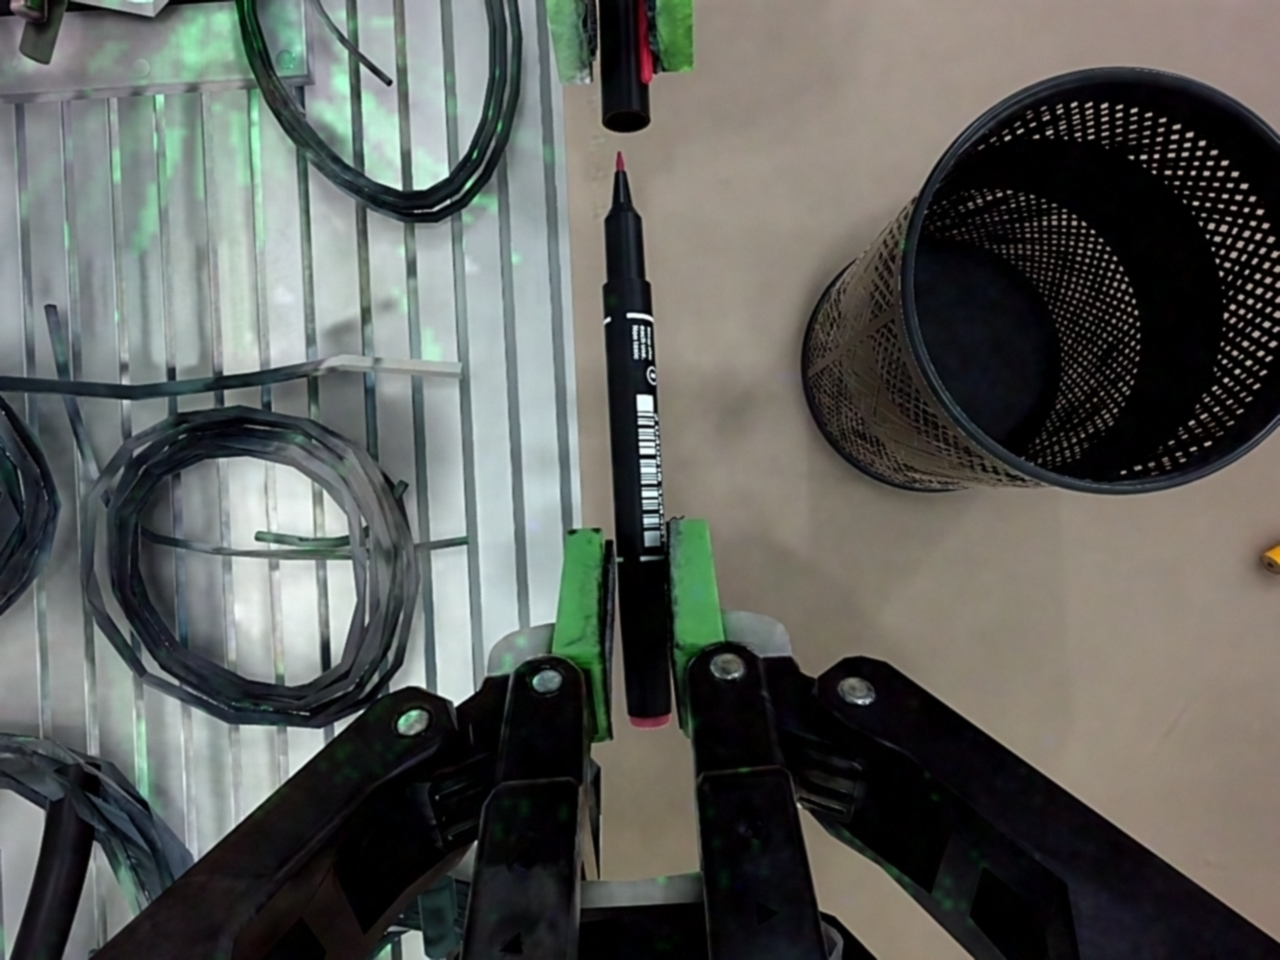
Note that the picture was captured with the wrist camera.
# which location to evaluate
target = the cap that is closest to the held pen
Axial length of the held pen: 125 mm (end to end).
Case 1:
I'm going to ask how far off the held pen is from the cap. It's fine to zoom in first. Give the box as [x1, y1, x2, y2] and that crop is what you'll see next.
[540, 60, 740, 260]
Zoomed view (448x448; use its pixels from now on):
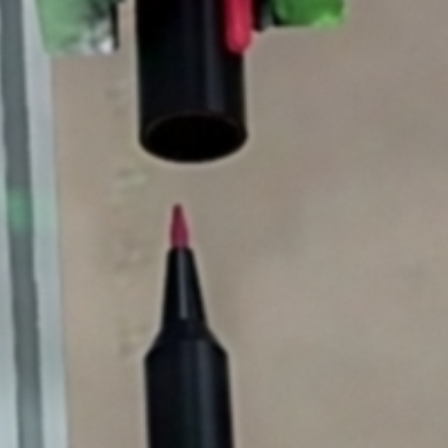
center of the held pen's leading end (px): (177, 204)
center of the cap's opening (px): (193, 138)
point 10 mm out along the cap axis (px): (196, 239)
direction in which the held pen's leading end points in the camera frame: [-0.05, -0.99, 0.09]
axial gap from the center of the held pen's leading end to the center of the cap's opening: 5.6 mm
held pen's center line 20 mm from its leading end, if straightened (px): (185, 405)
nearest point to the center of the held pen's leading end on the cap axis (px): (195, 195)
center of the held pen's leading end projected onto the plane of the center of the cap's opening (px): (175, 147)
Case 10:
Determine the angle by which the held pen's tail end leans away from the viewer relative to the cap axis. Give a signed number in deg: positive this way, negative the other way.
-5
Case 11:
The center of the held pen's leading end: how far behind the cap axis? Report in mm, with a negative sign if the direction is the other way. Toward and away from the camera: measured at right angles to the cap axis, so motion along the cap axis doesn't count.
1.9
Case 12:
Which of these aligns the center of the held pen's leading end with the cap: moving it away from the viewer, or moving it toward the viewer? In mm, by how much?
toward, 1.9 mm
